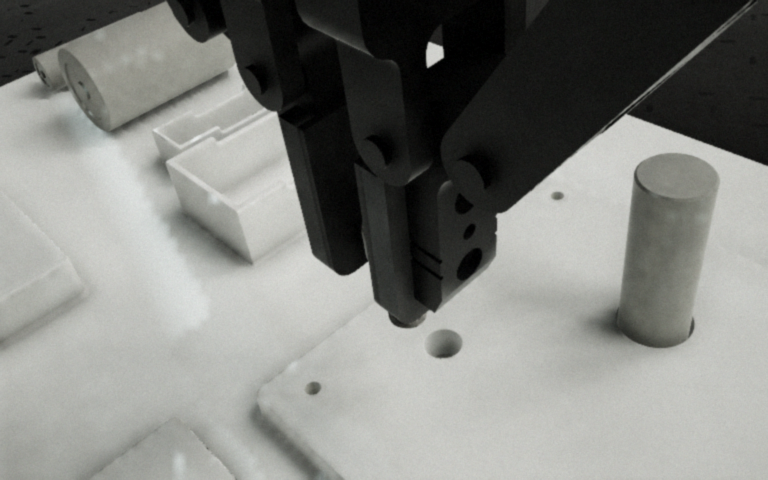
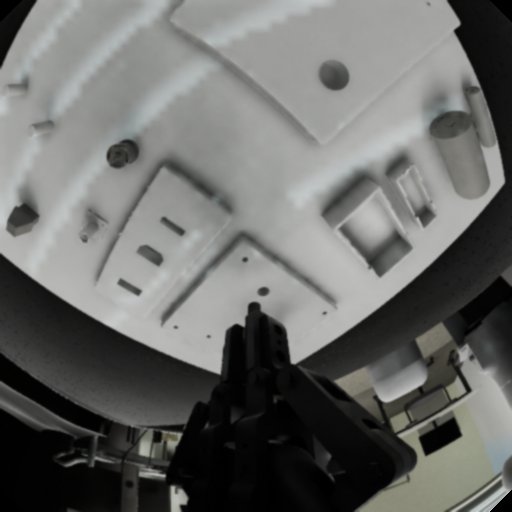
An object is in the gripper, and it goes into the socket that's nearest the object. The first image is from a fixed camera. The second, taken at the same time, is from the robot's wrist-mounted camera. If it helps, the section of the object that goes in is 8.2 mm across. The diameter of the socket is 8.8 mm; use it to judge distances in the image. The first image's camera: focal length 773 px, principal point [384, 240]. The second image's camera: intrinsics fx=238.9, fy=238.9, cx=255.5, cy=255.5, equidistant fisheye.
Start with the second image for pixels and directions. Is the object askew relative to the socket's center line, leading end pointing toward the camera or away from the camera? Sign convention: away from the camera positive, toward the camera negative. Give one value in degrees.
-0.3

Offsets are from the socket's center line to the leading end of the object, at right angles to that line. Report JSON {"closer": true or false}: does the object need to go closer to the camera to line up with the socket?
{"closer": false}

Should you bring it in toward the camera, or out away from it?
Out away from it

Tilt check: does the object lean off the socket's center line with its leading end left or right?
Right

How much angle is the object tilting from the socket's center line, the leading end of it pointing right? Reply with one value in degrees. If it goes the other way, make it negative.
5.6
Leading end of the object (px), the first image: [407, 314]
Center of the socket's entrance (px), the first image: [442, 343]
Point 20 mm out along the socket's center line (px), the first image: [436, 282]
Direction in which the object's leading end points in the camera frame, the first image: [0.11, 0.68, 0.72]
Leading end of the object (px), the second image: [254, 305]
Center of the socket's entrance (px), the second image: [263, 291]
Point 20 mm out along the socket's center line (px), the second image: [266, 311]
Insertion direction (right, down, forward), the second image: [-0.10, -0.57, 0.82]
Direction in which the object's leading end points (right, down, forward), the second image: [0.00, -0.58, 0.81]
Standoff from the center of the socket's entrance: 19 mm
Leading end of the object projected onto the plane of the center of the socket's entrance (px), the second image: [251, 286]
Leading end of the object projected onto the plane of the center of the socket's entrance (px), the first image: [416, 371]
